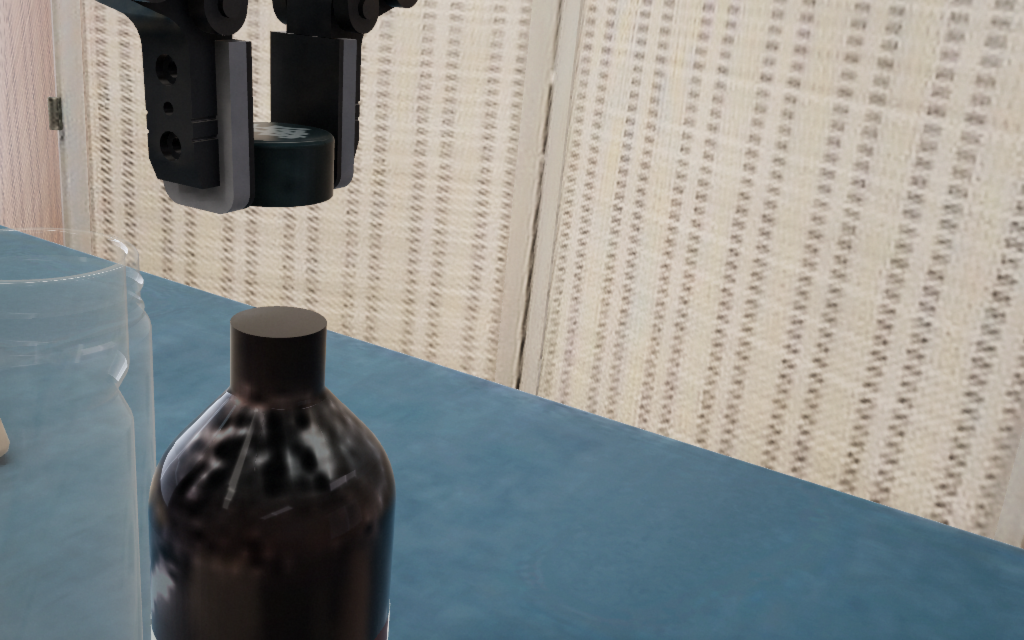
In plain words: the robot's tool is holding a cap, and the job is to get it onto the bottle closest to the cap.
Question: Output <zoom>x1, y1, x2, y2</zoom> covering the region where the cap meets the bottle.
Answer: <zoom>50, 90, 400, 440</zoom>
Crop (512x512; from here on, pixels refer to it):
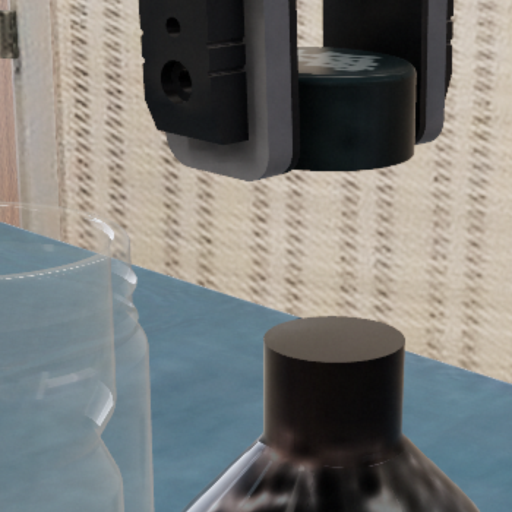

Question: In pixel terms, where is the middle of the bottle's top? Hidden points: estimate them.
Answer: (335, 338)

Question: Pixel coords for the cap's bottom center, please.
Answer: (323, 150)

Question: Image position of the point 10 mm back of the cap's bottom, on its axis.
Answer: (323, 90)

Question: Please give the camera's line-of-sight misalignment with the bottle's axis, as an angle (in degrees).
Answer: 70.3

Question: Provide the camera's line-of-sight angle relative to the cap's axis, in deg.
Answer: 77.1

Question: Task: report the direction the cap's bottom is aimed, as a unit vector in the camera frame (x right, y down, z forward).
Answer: [-0.08, 0.94, 0.34]

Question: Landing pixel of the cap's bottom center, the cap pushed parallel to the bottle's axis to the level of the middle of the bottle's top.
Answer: (321, 338)

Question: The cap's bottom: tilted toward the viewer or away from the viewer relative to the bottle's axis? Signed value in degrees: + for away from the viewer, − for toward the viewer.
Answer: 0.7

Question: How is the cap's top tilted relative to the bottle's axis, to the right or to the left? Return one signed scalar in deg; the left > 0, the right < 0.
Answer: 0.8

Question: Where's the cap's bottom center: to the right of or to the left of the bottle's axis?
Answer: Left

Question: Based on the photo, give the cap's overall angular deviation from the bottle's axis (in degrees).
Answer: 1.1

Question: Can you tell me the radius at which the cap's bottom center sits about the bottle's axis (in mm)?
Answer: 2
